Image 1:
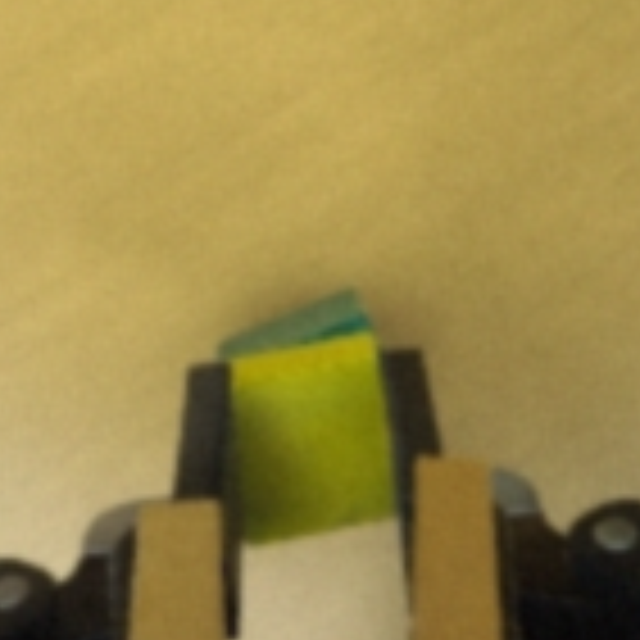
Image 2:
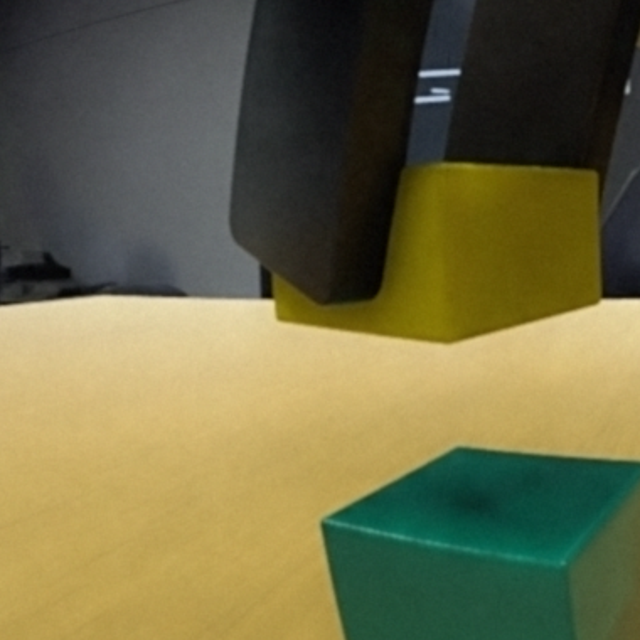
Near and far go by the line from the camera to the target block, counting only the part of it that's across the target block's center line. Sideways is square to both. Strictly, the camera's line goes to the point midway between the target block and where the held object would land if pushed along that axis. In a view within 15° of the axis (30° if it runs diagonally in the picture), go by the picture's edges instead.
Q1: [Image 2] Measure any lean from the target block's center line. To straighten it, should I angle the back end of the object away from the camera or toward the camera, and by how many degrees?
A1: Away from the camera, 2 degrees
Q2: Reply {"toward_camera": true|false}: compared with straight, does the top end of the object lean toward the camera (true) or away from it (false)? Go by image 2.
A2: {"toward_camera": true}
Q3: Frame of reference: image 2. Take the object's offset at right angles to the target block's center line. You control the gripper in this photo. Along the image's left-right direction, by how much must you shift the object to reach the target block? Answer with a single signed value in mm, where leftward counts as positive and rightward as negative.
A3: -4.8 mm
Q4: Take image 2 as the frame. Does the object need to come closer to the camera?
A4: Yes.
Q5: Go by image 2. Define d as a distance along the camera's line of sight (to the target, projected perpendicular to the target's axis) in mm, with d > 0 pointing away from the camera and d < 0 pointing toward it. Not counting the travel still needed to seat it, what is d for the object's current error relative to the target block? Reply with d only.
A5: 2.2
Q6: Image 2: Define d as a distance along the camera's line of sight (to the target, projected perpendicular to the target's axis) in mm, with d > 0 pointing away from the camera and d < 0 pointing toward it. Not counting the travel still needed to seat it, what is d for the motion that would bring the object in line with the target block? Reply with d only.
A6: -2.2
